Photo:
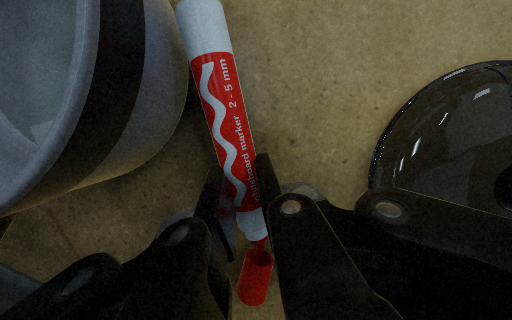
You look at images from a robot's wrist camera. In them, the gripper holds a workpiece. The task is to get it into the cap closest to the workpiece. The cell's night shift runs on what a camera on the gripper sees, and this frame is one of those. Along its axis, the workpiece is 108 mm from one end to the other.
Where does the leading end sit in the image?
(261, 248)
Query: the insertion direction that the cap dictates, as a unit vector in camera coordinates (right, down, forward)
[-0.22, 0.97, 0.14]
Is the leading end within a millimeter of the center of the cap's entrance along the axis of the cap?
No
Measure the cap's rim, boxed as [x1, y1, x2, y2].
[248, 249, 271, 266]
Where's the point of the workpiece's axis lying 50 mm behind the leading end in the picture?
(237, 157)
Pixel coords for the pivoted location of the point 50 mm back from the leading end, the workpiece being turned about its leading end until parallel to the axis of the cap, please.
(284, 155)
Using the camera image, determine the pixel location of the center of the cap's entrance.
(259, 257)
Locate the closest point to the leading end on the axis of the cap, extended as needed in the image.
(264, 241)
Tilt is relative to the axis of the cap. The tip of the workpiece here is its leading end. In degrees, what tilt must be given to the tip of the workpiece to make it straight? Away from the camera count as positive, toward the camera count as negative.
-11°
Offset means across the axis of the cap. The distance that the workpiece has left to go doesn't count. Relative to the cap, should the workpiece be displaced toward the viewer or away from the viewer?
Away from the viewer
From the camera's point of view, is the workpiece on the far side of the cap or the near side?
The near side
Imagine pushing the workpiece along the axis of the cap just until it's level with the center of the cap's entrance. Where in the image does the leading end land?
(257, 265)
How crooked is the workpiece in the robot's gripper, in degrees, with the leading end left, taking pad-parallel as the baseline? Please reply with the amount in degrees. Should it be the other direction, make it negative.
-1
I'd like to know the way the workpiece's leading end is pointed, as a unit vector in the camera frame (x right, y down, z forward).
[0.22, 0.95, 0.23]
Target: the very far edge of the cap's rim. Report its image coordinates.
(261, 250)
